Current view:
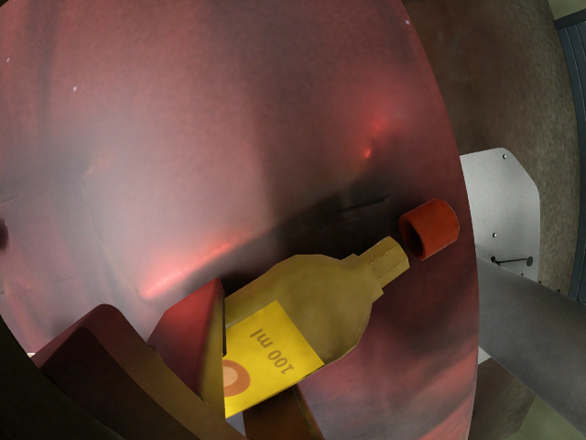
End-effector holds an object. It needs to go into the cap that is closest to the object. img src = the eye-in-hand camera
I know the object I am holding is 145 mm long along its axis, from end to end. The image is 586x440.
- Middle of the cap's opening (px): [411, 238]
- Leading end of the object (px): [397, 252]
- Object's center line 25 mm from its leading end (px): [345, 288]
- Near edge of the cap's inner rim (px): [418, 234]
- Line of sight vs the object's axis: 71.6 deg
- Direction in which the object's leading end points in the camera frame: [0.84, -0.54, 0.08]
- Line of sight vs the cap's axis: 68.5 deg
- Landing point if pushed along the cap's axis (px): [414, 242]
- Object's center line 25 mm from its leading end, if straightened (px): [341, 281]

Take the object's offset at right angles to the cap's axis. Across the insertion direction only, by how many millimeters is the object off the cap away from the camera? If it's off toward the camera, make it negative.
-2 mm

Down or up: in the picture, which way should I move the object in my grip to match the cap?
up

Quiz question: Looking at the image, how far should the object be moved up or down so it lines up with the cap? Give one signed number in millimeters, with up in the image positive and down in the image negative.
+2 mm

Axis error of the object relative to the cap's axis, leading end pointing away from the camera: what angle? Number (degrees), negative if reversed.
0.8
